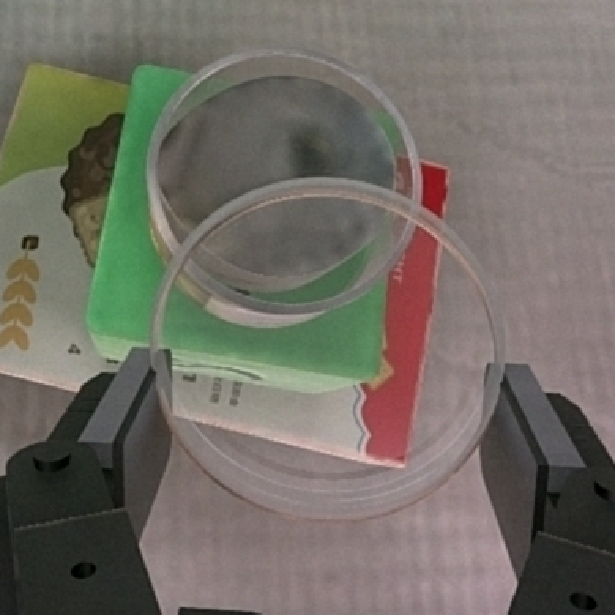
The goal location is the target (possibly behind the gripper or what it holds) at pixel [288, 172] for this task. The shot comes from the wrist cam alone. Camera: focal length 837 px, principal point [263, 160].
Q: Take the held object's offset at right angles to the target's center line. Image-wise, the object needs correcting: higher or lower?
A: Higher
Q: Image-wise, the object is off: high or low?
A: Low
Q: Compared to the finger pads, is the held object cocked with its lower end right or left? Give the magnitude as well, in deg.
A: Left, 1°
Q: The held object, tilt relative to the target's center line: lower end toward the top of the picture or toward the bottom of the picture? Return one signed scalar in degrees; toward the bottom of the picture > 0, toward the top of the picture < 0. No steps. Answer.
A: 17
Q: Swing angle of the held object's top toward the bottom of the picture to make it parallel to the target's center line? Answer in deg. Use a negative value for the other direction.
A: 17
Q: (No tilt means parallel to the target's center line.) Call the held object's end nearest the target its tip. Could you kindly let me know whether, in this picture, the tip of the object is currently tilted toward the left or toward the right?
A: The tip is tilted toward the right.
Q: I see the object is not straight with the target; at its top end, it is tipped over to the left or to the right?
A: It is tipped to the left.
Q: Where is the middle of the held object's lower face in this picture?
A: [324, 338]
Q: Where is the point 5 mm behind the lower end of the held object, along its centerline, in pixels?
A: [325, 327]
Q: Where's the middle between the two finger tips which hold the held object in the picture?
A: [324, 409]
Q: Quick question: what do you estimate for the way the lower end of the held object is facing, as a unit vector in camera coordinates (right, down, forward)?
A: [0.03, 0.57, 0.82]
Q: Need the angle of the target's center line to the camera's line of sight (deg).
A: 20°
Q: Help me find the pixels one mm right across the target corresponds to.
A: 4.7
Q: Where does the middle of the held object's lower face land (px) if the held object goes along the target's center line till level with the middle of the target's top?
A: [309, 346]
